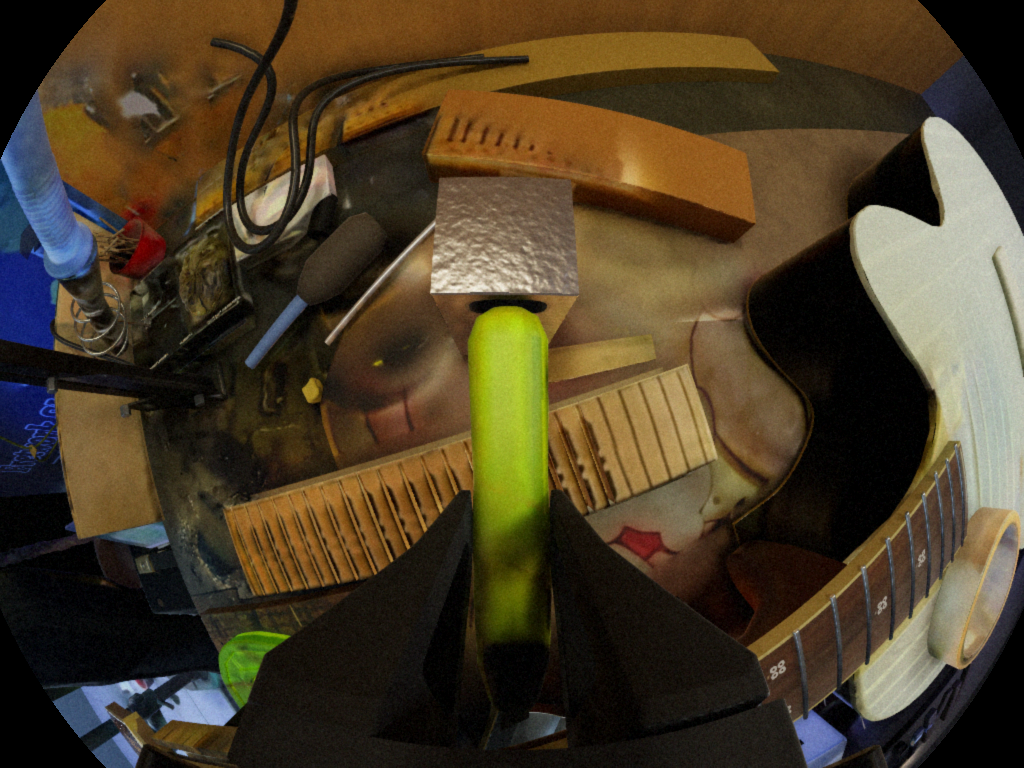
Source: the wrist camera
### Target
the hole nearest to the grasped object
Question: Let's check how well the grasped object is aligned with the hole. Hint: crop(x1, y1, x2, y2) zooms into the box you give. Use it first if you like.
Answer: crop(300, 160, 720, 580)
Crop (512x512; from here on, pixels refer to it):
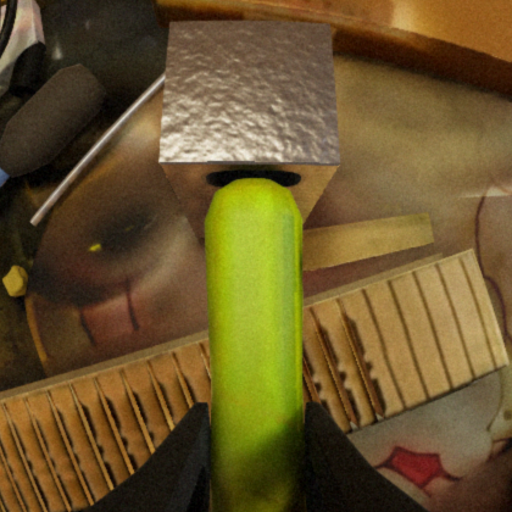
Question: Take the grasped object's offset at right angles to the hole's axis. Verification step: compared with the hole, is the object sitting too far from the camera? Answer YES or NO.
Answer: NO
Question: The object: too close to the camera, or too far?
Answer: Too close
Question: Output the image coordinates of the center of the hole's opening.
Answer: (253, 179)
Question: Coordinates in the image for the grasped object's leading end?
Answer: (252, 183)
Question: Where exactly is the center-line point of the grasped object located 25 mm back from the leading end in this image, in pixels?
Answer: (254, 282)
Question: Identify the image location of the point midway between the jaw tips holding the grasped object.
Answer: (257, 421)
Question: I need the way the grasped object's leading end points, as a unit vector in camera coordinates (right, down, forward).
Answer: [-0.02, -0.99, 0.13]
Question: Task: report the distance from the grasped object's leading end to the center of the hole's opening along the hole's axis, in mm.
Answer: 2.4
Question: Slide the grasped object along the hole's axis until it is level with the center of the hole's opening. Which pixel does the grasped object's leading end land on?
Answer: (252, 174)
